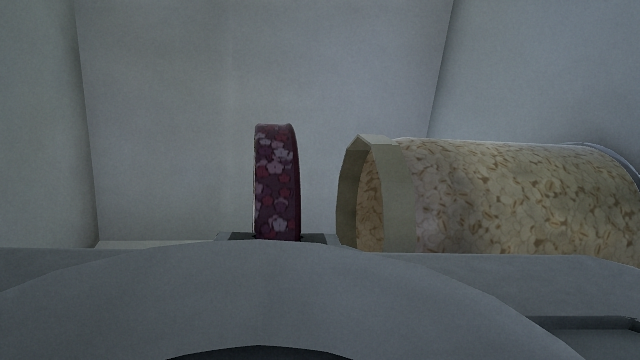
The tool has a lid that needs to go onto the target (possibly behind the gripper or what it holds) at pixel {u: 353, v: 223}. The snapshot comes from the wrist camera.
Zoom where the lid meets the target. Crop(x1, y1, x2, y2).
crop(190, 50, 500, 360)
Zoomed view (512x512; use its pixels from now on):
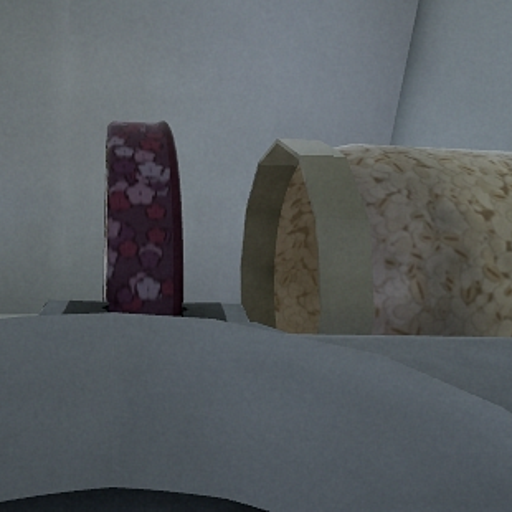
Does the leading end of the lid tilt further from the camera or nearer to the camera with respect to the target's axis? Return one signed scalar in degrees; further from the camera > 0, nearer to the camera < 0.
-1
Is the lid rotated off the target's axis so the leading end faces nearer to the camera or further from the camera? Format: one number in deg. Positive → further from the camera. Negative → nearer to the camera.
-1
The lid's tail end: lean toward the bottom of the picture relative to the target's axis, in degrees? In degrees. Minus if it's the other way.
1
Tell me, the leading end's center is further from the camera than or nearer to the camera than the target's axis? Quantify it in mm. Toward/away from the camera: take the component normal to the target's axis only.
0.3 mm further
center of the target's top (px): [270, 286]
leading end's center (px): [163, 286]
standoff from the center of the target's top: 35.1 mm
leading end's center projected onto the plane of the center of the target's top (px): [270, 287]
